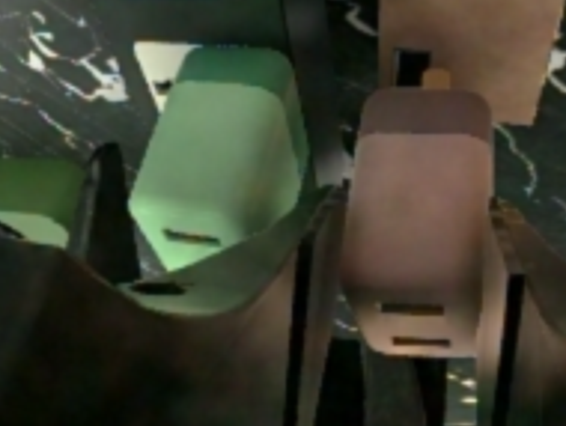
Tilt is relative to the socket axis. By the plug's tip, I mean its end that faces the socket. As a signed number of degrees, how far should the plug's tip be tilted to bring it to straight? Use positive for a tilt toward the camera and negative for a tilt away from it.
-2°
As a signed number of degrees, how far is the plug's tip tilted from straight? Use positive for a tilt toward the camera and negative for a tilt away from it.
+2°
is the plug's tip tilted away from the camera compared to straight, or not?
no
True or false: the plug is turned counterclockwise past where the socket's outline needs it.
True
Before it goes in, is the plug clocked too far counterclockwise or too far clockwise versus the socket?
counterclockwise
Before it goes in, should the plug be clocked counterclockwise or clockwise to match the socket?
clockwise
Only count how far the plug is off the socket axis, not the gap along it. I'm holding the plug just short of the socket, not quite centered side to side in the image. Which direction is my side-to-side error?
Rightward.
